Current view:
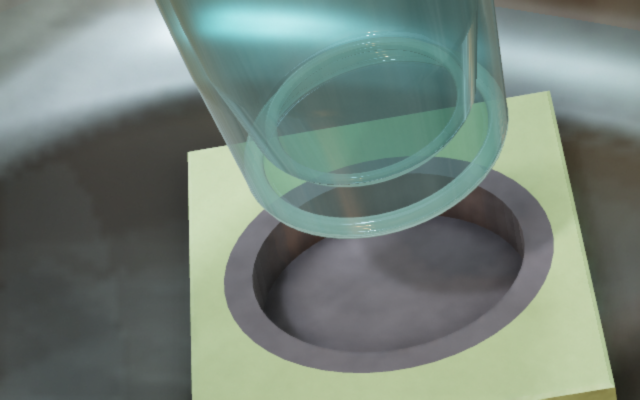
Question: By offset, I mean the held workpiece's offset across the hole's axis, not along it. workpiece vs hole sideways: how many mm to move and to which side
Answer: 2.6 mm, left
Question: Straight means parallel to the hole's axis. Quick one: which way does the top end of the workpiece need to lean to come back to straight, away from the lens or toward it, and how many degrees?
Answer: Away from the lens, 5°
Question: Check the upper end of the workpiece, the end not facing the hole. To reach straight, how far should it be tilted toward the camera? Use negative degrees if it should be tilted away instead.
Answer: -5°
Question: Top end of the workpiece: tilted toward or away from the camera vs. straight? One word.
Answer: toward
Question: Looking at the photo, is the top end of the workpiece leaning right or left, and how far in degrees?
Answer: Left, 5°
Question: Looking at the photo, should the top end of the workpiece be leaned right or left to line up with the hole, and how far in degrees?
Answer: Right, 5°
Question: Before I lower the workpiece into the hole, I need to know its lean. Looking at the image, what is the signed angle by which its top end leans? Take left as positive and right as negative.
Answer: 5°
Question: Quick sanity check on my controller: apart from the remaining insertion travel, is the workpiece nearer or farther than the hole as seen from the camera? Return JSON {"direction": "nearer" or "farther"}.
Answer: {"direction": "nearer"}
